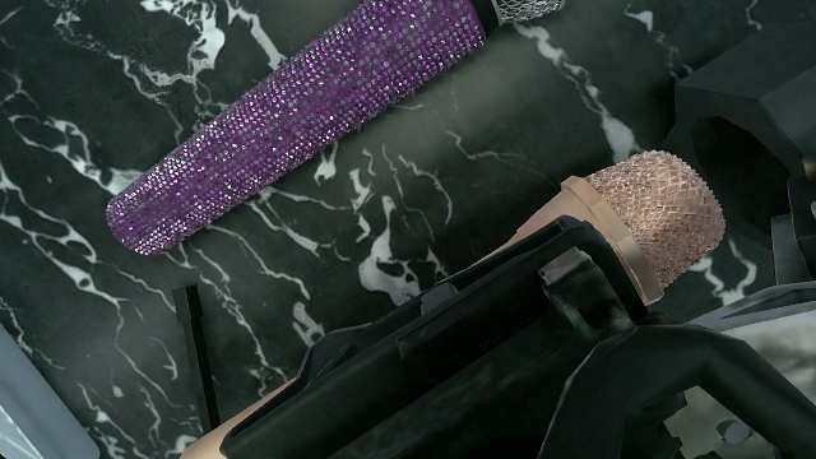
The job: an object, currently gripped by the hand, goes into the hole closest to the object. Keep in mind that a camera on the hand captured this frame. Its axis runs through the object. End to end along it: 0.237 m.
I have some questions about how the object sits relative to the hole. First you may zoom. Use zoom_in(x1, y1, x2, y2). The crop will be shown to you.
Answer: zoom_in(516, 0, 816, 300)
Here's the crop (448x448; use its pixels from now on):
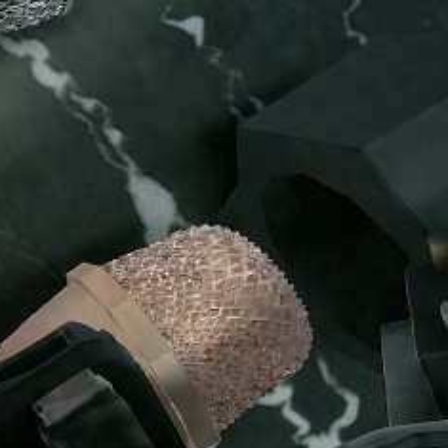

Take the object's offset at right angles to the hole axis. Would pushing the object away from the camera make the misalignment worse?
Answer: No
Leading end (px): x=266, y=282
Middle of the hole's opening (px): x=340, y=267
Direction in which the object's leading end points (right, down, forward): [0.82, -0.54, -0.19]
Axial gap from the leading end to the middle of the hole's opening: 17.4 mm
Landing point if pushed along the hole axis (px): x=340, y=238
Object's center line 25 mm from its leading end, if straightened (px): x=165, y=341
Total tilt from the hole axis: 0 degrees
